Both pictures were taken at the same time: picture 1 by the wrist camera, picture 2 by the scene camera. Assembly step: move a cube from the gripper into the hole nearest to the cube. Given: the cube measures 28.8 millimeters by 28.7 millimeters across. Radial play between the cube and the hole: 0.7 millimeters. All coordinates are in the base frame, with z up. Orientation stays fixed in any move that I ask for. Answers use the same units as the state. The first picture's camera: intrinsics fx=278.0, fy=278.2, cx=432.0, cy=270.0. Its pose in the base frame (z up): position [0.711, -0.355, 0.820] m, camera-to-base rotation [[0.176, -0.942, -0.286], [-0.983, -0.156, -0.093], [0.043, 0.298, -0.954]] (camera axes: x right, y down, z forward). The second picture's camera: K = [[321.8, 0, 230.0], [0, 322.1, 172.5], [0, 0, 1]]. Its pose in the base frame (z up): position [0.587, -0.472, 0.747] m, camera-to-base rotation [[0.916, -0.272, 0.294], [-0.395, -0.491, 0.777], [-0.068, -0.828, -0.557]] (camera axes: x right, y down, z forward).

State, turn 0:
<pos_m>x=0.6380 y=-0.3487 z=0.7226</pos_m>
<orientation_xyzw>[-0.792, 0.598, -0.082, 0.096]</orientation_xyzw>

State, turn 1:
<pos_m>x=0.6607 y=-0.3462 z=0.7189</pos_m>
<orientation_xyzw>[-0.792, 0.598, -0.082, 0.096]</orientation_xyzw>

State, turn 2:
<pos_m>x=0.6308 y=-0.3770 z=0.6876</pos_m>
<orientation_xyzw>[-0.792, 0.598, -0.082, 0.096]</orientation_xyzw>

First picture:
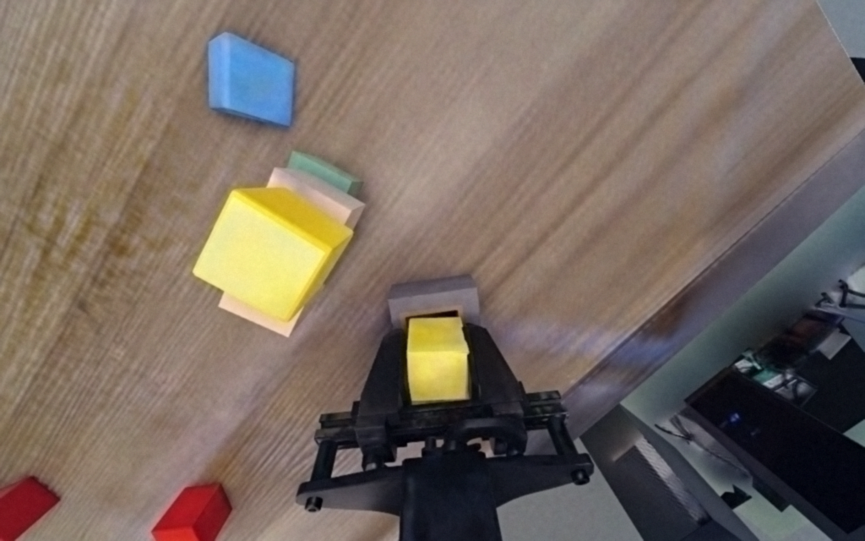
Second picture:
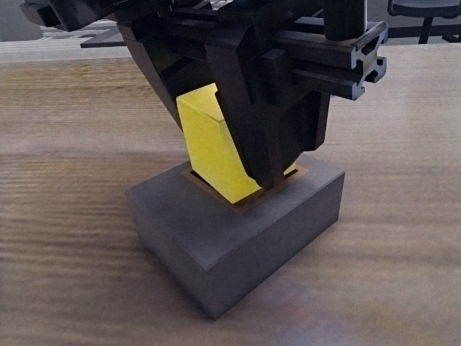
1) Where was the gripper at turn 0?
x=0.6380 y=-0.3487 z=0.7226
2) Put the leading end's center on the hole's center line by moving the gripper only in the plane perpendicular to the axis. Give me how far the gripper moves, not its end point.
x=0.0006 y=0.0004 z=0.0000
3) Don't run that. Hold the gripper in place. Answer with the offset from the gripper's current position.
x=0.0000 y=0.0000 z=0.0000
